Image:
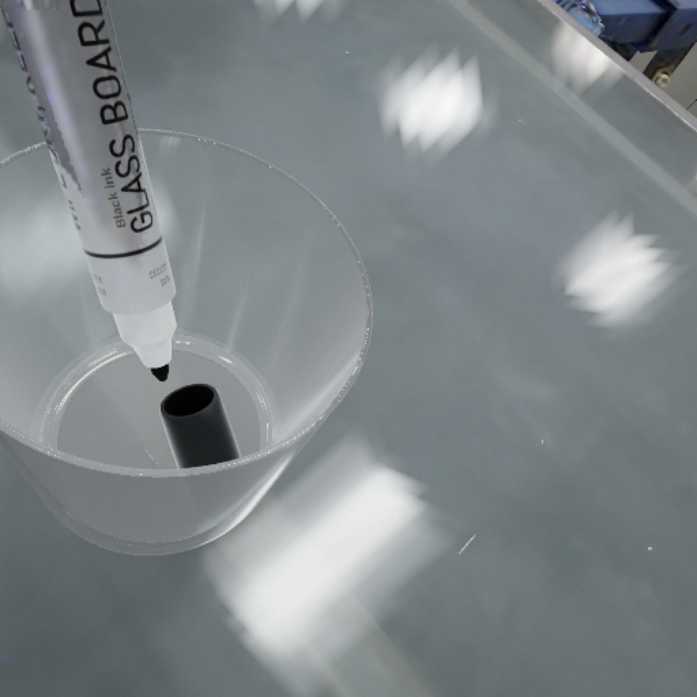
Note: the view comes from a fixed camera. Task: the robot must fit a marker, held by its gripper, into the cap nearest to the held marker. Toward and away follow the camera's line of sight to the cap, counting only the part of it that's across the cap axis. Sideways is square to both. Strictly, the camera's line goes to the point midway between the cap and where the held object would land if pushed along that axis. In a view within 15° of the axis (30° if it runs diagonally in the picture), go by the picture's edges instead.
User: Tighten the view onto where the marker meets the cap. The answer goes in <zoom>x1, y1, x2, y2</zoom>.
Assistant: <zoom>90, 260, 290, 460</zoom>
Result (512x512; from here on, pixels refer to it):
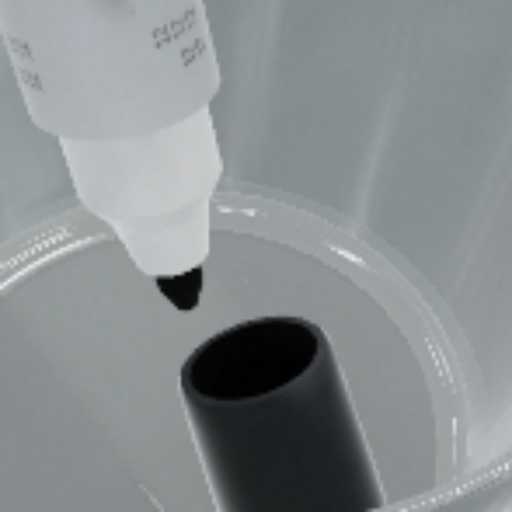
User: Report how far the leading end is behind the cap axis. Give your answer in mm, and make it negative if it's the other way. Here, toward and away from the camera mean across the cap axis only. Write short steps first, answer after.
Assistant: Leading end at (188, 307), cap at (254, 359)
Gap along the axis ≈ 11.4 mm
Pushed straight in, it lands at (221, 398)
Its miss has a component of 26.6 px toward the viewer
Scale that way ≈ 5.38 px/mm
Offset = 26.6 / 5.38 = 4.9 mm
So: -4.9
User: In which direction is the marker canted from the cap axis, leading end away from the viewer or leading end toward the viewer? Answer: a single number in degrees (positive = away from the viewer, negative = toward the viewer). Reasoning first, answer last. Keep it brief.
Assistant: Leading end at (188, 307)
30 mm back along its center line: (109, 32)
If it were straight, that would be at (85, 22)
The difference has a component of 13.0 px toward the viewer
At about 3.93 px/mm, that's 13.0 / 3.93 = 3.3 mm
Its tail end leans asin(3.3 / 30) = 6° that way, so its leading end points away from the viewer
So: 6
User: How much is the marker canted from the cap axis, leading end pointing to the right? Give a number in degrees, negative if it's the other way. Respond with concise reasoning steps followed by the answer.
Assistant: Leading end at (188, 307)
30 mm back along its center line: (109, 32)
If it were straight, that would be at (85, 22)
The difference has a component of 20.0 px to the right
At about 12.61 px/mm, that's 20.0 / 12.61 = 1.6 mm
Its tail end leans asin(1.6 / 30) = 3° that way, so its leading end points to the left
So: -3
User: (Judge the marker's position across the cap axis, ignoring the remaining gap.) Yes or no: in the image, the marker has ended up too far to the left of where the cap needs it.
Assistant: Yes
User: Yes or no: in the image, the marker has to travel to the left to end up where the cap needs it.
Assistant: No
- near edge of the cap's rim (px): (266, 393)
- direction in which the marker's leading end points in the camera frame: [0.01, 0.81, 0.59]
